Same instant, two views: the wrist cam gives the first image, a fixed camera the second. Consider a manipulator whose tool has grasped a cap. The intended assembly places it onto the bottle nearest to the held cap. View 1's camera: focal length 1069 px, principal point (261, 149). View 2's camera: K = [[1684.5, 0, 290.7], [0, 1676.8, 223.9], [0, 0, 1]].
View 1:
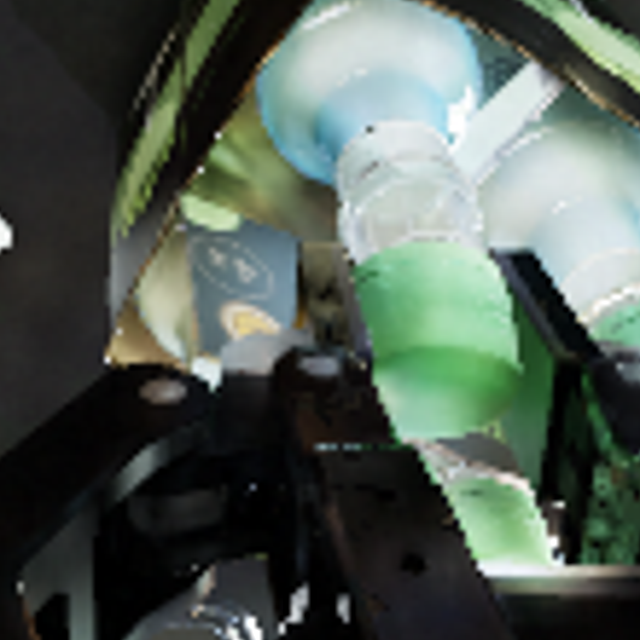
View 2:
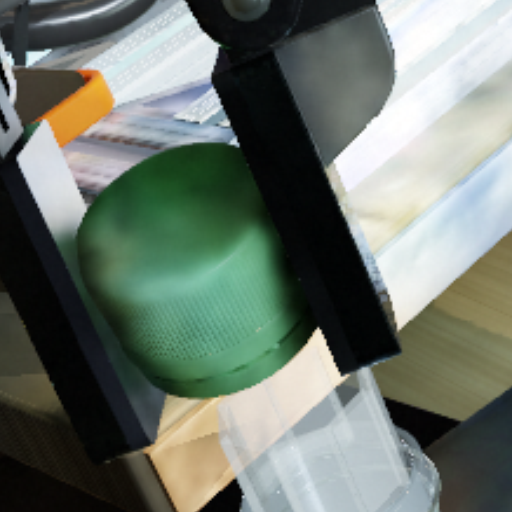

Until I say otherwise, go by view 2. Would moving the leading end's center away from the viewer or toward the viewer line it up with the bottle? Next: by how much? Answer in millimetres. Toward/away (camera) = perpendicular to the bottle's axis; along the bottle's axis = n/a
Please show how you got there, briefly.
View 2: leading end at (230, 318), bottle at (292, 397)
View 1: leading end at (420, 293), bottle at (428, 278)
Let g be the gap along the axis, d the offset away from view 2's camera, and s the offset to the right in view 2
s ≈ -3.0 mm
In view 2 it looks 11.8 mm out along the axis: 0.84 g + 0.53 d = 11.8
In view 1 it looks 1.8 mm out along the axis: 0.64 g - 0.75 d + 0.16 s = 1.8
Solving: g = 10.4 mm, d = 5.8 mm
=> toward, 5.8 mm
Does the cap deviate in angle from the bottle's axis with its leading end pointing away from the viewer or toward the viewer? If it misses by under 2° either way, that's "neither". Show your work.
If it were straight, the cap would be seen about 61° from end-on
It's seen about 48° from end-on
Its tail end leans 61 - 48 = 13° toward the viewer, so its leading end points away from the viewer
=> away
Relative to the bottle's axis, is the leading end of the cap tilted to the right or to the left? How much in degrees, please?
right, 5°
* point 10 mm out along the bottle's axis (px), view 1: (440, 317)
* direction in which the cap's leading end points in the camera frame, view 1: [0.00, -0.70, 0.72]
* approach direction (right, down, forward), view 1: [-0.06, -0.52, 0.85]
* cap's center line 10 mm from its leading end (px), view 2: (198, 263)
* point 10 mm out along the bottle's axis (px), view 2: (263, 331)
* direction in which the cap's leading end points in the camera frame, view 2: [0.35, 0.68, 0.64]
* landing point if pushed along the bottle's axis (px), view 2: (260, 384)
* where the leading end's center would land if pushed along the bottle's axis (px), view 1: (408, 253)
